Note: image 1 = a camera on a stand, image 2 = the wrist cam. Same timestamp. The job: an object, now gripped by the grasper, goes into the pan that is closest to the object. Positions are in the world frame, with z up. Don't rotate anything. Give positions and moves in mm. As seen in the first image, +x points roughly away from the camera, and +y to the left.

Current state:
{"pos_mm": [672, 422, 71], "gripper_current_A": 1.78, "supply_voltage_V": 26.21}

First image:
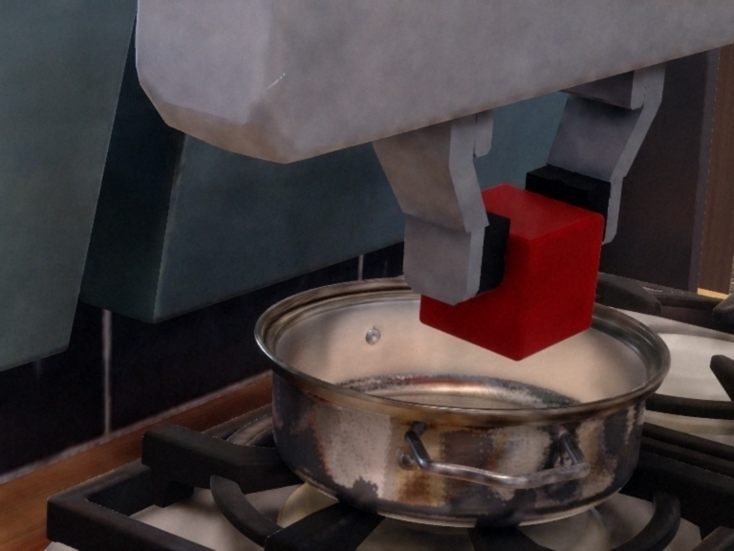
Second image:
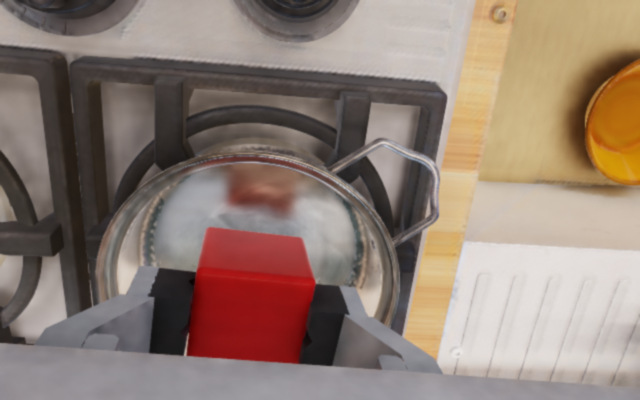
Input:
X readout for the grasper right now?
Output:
672
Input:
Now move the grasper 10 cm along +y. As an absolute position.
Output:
[672, 522, 71]
